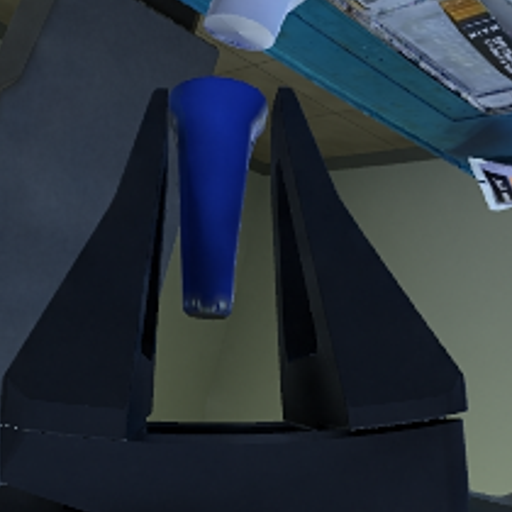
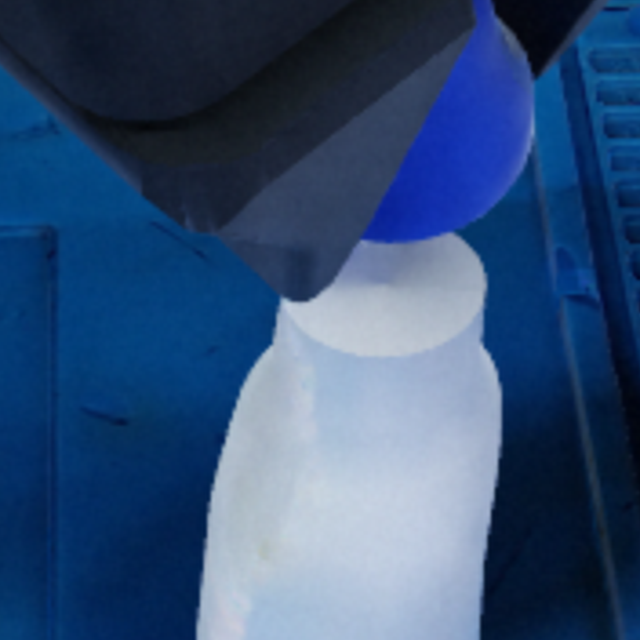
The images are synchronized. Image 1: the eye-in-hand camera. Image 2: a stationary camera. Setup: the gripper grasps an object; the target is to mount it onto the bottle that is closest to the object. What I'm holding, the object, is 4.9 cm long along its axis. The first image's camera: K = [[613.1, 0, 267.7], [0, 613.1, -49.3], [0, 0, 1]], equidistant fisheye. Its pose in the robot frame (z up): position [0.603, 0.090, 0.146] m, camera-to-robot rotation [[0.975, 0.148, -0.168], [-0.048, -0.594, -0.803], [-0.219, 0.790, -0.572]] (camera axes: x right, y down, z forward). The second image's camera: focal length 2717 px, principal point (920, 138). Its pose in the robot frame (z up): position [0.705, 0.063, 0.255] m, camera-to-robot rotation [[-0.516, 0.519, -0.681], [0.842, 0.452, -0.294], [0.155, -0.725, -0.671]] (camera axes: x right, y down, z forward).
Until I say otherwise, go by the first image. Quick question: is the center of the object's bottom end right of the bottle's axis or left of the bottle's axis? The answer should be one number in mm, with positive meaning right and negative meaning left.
-0.4
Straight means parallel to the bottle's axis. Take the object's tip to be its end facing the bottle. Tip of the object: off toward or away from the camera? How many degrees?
Away, 10.2°
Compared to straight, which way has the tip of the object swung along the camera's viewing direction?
Away from the camera
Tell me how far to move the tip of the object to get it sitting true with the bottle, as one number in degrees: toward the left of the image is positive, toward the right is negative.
-9.9°
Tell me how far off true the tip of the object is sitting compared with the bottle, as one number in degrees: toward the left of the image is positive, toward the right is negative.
9.9°
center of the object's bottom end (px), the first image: (218, 101)
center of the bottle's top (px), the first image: (239, 33)
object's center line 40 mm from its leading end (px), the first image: (206, 270)
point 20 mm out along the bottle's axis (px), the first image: (218, 107)
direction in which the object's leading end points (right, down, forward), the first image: [0.02, -0.72, 0.70]
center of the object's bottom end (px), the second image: (396, 132)
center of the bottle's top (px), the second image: (385, 285)
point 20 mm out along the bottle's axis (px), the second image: (391, 119)
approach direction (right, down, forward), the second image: [-0.16, 0.73, 0.67]
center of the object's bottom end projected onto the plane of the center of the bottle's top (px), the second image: (391, 285)
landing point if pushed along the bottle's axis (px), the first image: (237, 32)
